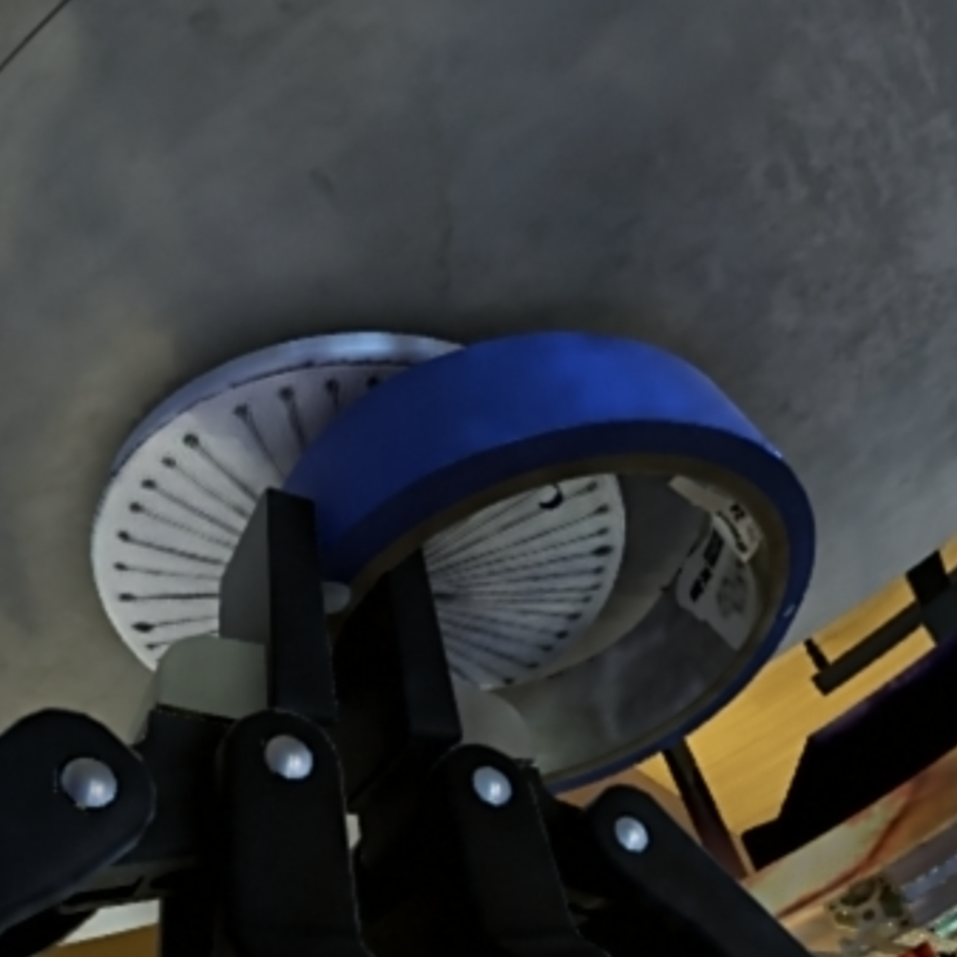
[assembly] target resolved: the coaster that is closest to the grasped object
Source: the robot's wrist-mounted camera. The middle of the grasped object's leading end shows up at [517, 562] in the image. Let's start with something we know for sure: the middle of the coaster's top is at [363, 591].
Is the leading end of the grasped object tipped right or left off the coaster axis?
Left

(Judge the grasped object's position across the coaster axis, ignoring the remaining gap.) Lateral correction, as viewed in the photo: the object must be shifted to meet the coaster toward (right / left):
Left

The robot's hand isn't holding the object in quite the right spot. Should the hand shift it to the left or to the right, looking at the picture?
It should shift it to the left.

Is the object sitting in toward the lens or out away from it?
in
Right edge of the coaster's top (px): [627, 534]
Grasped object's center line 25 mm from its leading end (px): [559, 664]
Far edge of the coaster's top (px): [407, 732]
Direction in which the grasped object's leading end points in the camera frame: [-0.17, -0.50, 0.85]
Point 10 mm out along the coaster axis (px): [366, 630]
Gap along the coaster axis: 0.38 cm
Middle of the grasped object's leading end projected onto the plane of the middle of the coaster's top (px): [513, 548]
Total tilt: 3 degrees
